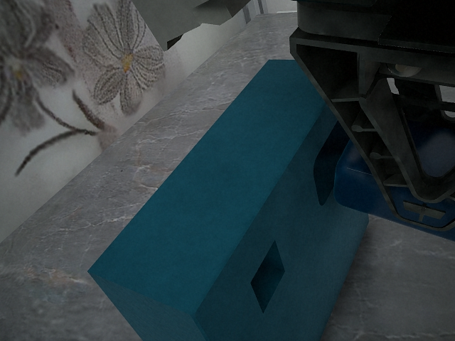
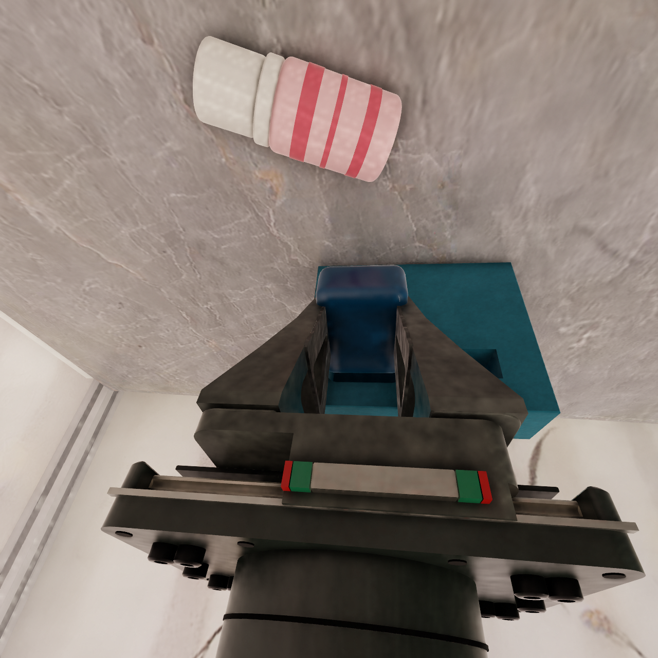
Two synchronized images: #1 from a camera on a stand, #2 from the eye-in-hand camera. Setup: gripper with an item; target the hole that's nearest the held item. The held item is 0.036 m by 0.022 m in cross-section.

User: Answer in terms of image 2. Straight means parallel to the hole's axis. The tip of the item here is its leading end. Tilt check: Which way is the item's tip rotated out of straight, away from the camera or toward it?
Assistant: The tip is rotated 11.0° toward the camera.
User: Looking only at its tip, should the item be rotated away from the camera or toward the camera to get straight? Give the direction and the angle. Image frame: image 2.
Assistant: Away from the camera, 11.0°
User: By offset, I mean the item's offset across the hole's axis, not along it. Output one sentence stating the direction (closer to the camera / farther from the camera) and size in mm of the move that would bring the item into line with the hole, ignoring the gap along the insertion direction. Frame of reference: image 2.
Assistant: Move it 2 mm farther from the camera.
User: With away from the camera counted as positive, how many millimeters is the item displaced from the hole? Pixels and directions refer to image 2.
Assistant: -2 mm
